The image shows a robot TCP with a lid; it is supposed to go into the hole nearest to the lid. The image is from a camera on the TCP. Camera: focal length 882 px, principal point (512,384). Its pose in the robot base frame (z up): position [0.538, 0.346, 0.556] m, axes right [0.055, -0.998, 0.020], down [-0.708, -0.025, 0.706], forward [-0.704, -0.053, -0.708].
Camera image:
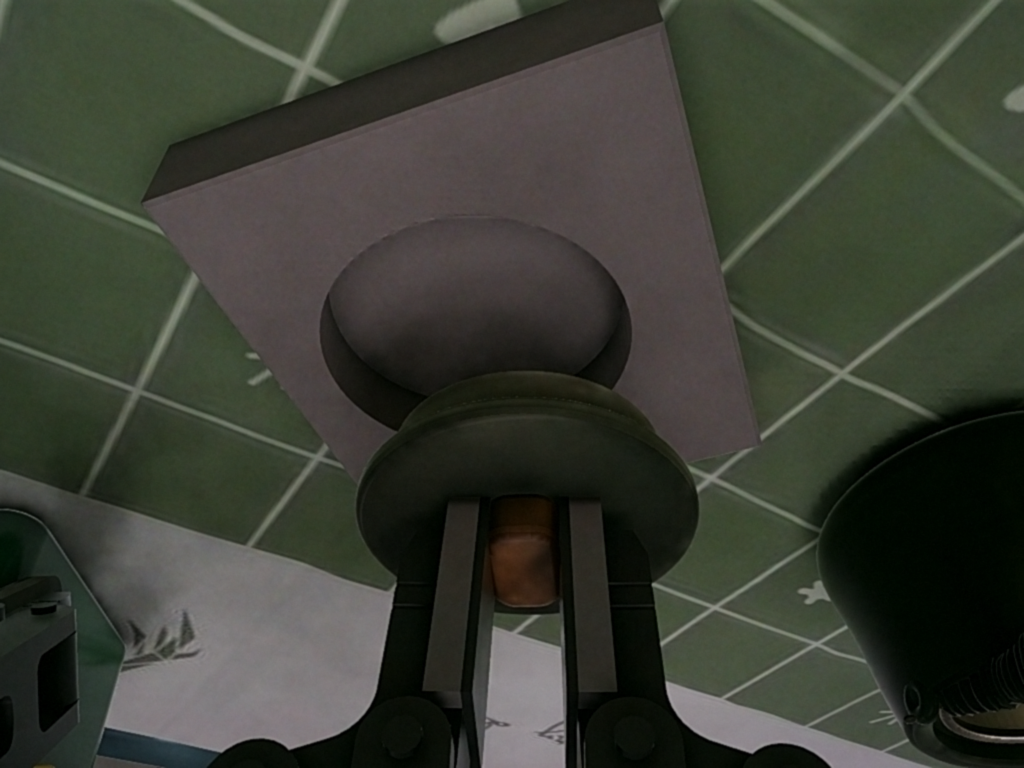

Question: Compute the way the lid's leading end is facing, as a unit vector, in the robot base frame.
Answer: [0.01, -0.04, -1.00]

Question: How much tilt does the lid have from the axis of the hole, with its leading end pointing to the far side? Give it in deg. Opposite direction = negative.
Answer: -1

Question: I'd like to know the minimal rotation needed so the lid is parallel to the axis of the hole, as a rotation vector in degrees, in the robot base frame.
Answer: [2, 1, 0]

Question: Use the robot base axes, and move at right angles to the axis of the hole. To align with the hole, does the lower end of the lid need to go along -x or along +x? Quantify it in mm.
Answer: +x, 3 mm

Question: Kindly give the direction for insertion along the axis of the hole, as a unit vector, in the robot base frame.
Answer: [0.00, 0.00, -1.00]

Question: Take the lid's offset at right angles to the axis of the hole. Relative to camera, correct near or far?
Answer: Near

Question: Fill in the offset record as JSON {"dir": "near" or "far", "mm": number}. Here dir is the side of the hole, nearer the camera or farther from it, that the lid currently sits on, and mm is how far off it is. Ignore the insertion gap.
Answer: {"dir": "far", "mm": 4}

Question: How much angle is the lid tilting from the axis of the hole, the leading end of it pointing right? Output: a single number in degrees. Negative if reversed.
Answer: 2

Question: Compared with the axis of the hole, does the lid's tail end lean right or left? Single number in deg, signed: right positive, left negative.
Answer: -2
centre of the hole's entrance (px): (476,346)
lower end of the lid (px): (527,464)
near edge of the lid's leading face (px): (528,368)
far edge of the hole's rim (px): (480,448)
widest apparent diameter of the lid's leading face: 269 px
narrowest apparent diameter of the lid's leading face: 171 px
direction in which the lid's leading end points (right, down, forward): [0.02, -0.71, 0.70]
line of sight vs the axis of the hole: 42°
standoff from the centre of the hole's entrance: 28 mm
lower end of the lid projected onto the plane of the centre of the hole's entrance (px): (522,359)
